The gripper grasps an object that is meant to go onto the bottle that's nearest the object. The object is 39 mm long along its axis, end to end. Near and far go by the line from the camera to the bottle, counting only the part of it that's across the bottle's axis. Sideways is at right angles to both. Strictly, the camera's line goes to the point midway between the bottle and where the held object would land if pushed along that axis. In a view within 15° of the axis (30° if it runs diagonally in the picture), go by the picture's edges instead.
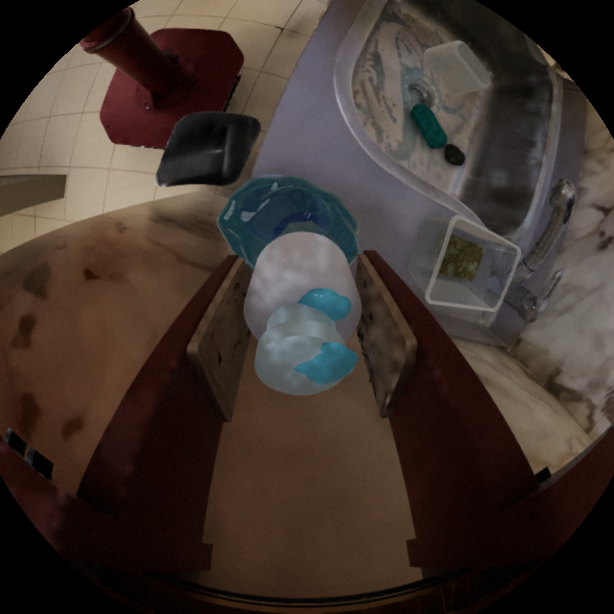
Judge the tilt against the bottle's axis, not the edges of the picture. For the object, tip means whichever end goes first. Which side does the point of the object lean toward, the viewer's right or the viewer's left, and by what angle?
The viewer's right, 12°

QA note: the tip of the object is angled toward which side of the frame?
Right

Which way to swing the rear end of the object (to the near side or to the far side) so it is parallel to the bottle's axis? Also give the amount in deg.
near side, 2 degrees

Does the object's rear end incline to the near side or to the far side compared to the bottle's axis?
far side

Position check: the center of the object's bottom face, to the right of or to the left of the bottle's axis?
left

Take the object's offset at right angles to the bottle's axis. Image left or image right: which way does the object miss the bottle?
Image left

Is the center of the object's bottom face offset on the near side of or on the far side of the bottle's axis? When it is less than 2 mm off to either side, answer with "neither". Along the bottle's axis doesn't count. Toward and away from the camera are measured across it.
near side

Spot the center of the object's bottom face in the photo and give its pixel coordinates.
(302, 276)

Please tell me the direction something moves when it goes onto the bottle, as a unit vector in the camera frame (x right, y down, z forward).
[-0.19, -0.49, 0.85]

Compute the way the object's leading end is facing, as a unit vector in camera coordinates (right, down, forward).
[-0.03, -0.60, 0.80]

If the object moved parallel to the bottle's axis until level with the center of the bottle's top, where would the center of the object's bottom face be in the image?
(294, 260)
